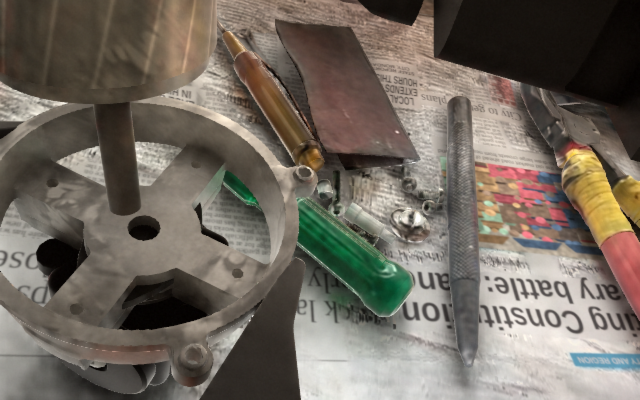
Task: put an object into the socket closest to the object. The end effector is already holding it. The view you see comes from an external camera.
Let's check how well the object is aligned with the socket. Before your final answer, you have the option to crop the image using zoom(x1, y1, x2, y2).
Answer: zoom(50, 110, 210, 270)
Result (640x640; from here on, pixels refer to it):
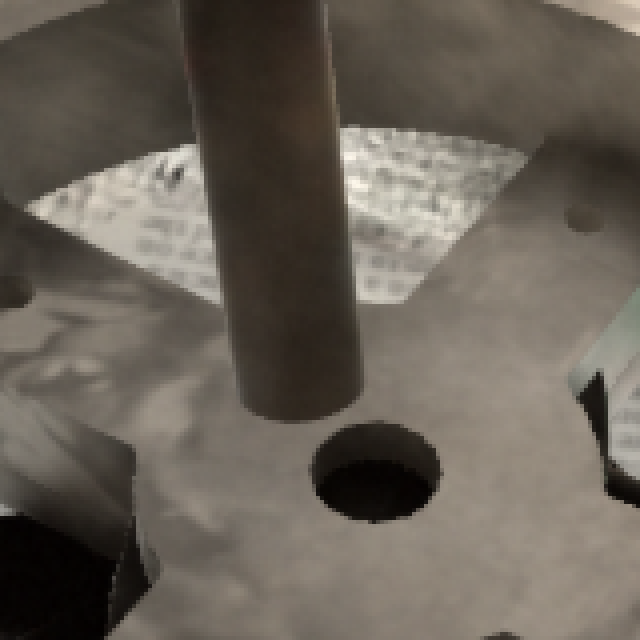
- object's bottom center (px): [301, 382]
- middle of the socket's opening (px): [376, 471]
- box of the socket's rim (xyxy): [312, 423, 439, 521]
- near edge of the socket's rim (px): [375, 521]
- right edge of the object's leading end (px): [366, 379]
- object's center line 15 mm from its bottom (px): [275, 184]
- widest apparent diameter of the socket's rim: 128 px
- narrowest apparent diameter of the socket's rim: 98 px
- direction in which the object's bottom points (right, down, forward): [-0.11, 0.78, 0.61]
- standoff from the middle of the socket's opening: 10.2 mm
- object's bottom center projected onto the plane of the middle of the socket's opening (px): [300, 480]
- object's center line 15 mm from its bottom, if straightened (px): [303, 220]
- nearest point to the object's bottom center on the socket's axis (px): [381, 374]
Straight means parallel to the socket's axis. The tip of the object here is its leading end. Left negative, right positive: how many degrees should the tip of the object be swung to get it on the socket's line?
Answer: -6°
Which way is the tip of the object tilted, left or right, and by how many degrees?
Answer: Right, 6 degrees
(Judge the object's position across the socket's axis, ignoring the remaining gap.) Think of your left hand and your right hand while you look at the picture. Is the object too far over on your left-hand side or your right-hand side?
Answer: It's too far over on the left-hand side.
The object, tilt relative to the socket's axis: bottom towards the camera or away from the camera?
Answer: towards
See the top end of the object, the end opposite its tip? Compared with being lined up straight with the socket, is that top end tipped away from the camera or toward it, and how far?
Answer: Away from the camera, 12 degrees.
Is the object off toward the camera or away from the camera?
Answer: toward the camera
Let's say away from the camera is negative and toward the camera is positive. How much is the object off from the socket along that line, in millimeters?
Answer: +0.8 mm
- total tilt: 14 degrees
